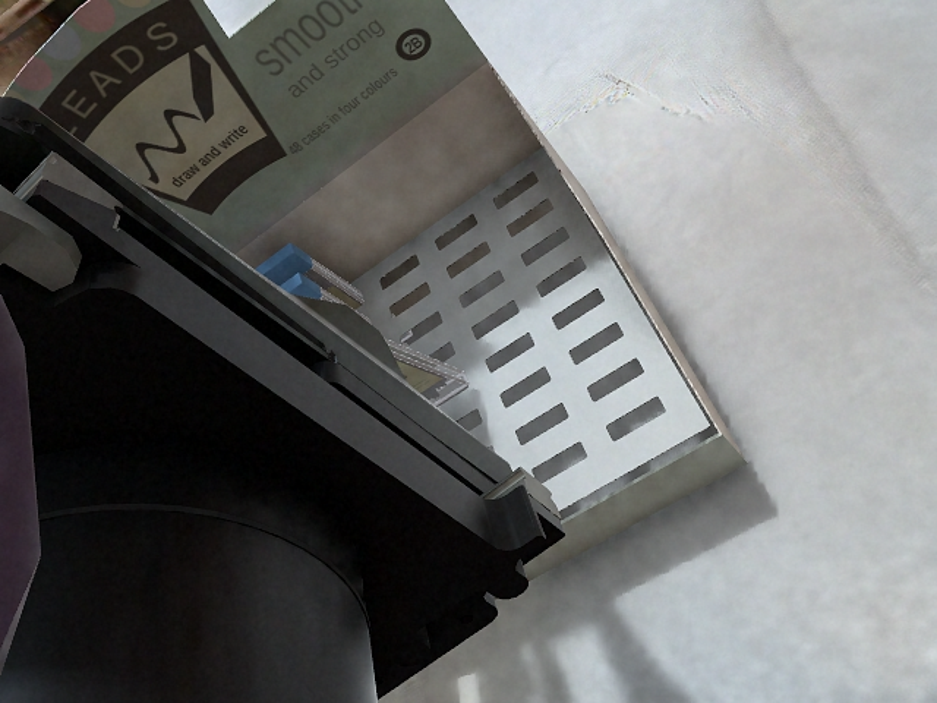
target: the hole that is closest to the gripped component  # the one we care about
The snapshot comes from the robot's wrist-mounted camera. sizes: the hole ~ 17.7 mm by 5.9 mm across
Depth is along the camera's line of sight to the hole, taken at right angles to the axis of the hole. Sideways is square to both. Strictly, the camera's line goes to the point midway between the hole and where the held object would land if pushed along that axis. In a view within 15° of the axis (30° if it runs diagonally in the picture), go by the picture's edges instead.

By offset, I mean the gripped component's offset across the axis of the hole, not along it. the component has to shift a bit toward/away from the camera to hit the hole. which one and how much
away, 3.8 mm

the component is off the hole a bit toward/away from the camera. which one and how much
toward, 3.8 mm

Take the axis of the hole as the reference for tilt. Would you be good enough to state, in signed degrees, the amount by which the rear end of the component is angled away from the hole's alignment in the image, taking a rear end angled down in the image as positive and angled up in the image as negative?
+6.5°

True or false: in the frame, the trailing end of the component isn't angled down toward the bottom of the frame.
False

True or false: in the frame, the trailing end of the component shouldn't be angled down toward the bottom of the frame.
True

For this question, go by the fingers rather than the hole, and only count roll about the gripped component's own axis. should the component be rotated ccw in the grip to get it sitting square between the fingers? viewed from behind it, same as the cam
yes

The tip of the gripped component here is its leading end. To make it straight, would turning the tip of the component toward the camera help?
Yes

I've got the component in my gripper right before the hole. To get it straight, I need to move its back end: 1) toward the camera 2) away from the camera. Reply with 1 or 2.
2
